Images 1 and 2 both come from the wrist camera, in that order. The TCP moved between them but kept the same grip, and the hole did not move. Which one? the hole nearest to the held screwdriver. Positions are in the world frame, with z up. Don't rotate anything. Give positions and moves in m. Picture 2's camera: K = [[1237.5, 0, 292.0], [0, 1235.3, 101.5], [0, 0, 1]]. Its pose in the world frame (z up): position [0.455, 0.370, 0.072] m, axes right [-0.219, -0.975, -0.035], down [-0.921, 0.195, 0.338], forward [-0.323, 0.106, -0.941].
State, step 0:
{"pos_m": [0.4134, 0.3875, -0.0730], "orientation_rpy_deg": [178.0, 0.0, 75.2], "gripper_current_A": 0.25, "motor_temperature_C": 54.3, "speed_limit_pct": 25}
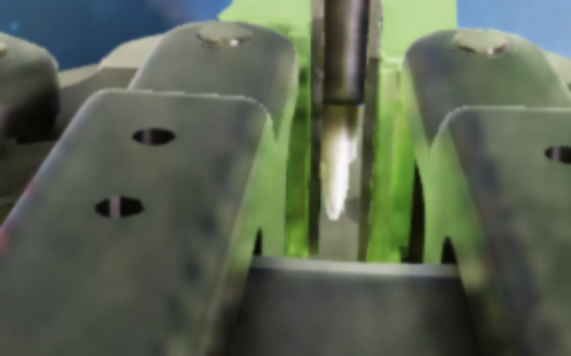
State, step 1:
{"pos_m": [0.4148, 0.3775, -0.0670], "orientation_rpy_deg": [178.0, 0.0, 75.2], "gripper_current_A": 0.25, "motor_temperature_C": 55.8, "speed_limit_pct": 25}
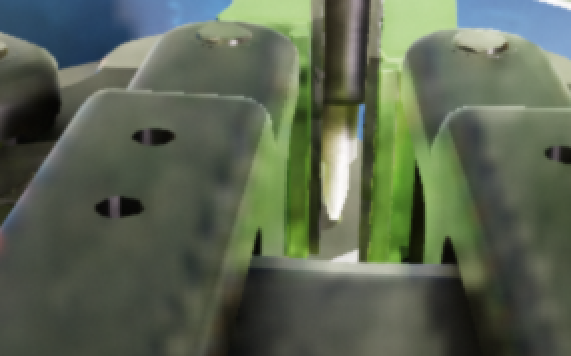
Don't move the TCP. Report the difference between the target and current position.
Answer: [0.0000, 0.0000, 0.0000]
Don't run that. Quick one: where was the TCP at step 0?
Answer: [0.4134, 0.3875, -0.0730]
